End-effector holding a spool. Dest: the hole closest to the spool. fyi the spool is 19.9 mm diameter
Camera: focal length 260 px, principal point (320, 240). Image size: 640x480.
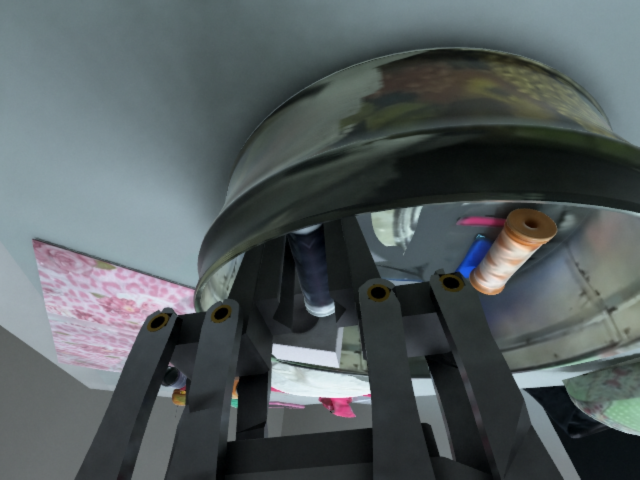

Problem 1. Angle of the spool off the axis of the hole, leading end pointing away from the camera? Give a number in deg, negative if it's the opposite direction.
-18.1
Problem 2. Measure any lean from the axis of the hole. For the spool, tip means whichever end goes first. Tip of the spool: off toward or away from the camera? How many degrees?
Toward, 18.1°
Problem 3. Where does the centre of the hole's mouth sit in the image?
(299, 312)
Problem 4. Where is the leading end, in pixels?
(323, 302)
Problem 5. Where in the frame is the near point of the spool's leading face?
(329, 316)
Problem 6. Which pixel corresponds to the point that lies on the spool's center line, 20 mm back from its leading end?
(317, 276)
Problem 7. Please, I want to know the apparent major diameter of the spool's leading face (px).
36
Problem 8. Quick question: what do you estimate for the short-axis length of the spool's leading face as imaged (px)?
27
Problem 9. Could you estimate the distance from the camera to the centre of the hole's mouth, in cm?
15.3 cm
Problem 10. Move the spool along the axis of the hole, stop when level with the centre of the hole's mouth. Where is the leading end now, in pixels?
(324, 305)
